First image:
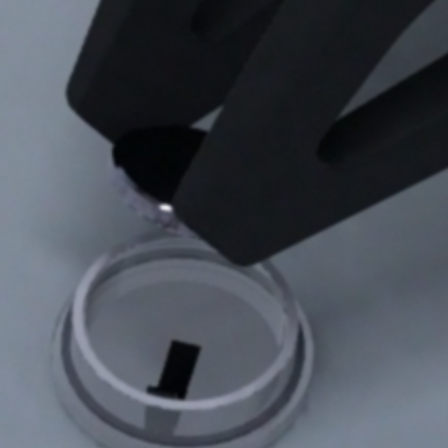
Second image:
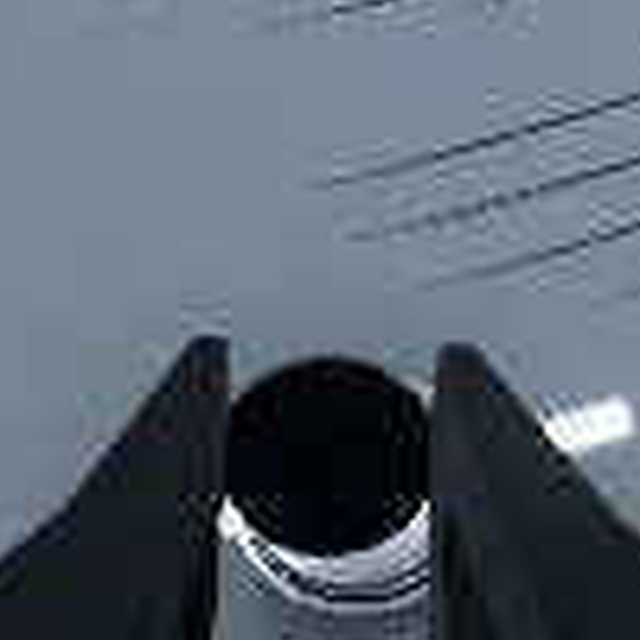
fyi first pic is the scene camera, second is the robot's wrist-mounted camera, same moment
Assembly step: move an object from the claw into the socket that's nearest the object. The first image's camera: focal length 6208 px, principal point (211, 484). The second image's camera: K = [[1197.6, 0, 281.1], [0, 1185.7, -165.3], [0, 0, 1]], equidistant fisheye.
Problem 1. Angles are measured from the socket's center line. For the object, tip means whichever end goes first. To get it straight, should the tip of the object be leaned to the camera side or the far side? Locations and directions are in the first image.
Lean it 22° to the far side.
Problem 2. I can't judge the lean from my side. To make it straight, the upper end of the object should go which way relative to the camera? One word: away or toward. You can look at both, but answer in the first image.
toward
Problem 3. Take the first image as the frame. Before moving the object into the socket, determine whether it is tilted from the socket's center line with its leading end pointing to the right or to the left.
left
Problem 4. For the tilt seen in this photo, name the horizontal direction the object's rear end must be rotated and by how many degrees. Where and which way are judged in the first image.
Left, 13°
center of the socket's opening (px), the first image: (185, 318)
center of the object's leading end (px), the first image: (192, 197)
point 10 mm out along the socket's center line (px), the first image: (189, 263)
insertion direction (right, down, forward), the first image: [-0.05, 0.58, 0.81]
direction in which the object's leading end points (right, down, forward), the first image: [-0.28, 0.80, 0.52]
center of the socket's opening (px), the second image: (353, 483)
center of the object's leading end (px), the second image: (327, 452)
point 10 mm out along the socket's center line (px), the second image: (341, 471)
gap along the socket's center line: 21.8 mm
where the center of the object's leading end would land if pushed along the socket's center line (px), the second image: (355, 483)
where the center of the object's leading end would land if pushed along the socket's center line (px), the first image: (183, 316)
